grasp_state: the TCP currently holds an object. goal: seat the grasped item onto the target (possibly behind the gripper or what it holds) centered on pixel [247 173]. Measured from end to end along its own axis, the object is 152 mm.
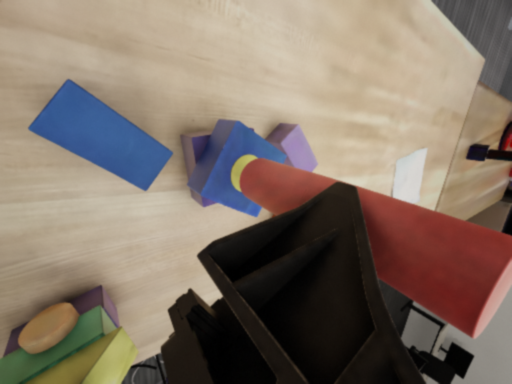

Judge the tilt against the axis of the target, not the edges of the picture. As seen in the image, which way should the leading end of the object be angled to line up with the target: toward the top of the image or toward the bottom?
bottom
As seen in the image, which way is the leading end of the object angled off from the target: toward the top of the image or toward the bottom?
top
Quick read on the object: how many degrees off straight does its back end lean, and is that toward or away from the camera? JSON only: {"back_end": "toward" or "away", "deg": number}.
{"back_end": "toward", "deg": 3.1}
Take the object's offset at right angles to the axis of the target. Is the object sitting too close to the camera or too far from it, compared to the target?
Too close
